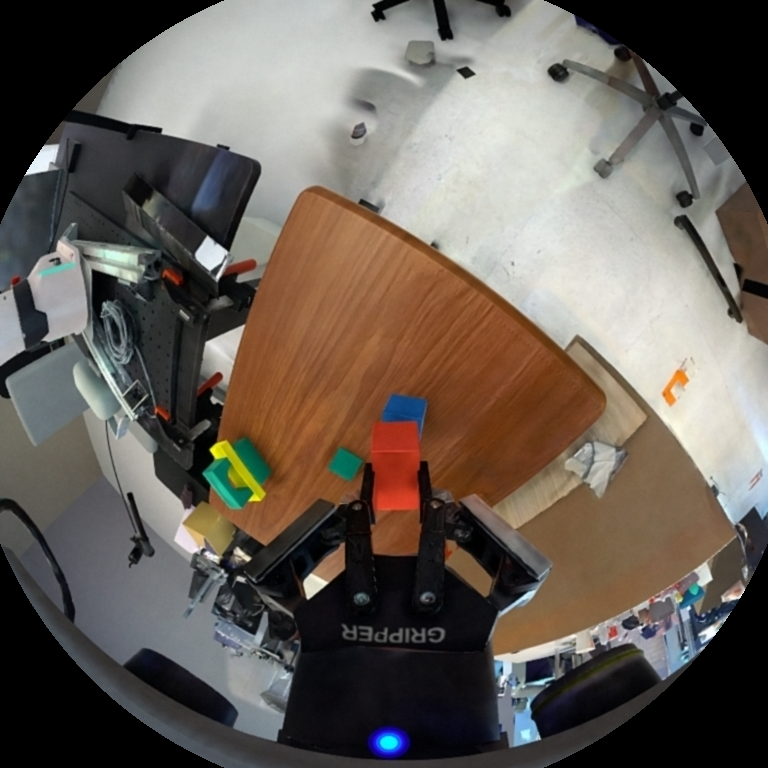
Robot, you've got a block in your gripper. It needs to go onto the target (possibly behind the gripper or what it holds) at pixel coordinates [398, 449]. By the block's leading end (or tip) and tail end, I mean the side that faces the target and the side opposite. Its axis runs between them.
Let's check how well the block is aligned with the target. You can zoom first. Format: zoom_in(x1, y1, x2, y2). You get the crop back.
zoom_in(340, 350, 490, 500)
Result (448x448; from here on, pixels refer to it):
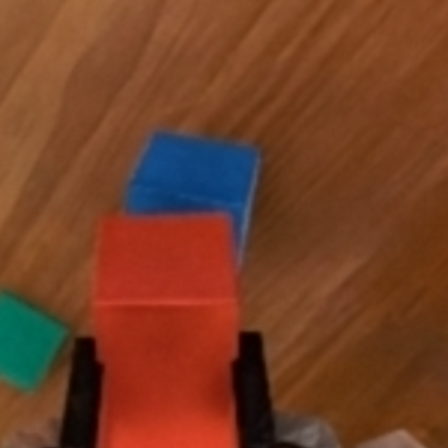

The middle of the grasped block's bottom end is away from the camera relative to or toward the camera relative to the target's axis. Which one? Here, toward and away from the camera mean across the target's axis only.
Toward

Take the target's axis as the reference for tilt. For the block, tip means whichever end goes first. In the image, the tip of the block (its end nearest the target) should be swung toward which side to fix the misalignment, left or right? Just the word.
right

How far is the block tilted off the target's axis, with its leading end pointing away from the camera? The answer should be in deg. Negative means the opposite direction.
-1.1

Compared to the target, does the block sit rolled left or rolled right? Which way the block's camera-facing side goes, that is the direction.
Left
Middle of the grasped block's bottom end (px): (168, 309)
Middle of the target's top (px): (175, 296)
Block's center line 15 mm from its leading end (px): (168, 354)
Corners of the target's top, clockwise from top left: (124, 186), (246, 206), (219, 390), (116, 369)
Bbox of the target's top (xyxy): [116, 186, 246, 390]
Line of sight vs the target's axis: 40.4°
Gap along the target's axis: 7.4 mm
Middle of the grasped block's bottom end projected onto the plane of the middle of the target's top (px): (174, 291)
